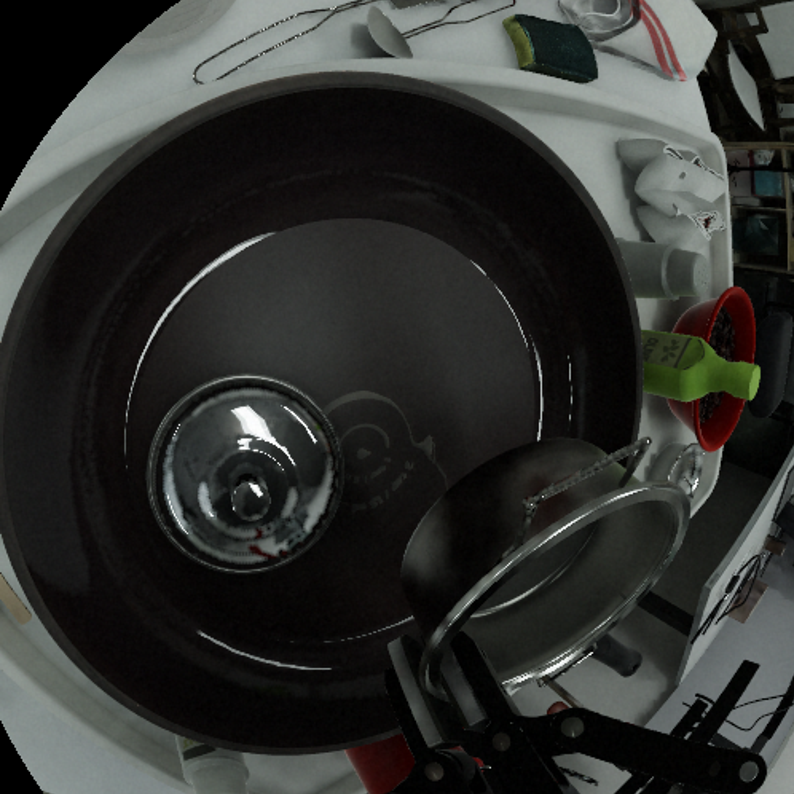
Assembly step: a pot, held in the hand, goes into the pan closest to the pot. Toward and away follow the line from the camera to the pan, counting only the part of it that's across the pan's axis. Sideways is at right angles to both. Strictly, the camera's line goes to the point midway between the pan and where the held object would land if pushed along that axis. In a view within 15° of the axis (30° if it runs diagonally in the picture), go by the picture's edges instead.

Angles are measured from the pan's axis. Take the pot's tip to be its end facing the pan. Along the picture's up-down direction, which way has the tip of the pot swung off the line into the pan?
Upward

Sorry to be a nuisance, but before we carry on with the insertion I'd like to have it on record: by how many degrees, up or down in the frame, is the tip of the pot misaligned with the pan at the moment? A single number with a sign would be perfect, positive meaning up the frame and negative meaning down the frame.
+14.6°

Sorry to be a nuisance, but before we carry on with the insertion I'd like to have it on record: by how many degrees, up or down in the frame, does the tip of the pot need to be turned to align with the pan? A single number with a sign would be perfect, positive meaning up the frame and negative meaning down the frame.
-14.6°

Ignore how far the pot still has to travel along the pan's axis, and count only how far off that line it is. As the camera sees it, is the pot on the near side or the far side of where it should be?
the far side

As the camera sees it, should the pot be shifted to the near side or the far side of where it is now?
the near side

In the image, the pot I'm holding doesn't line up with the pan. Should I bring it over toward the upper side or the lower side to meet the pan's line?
lower
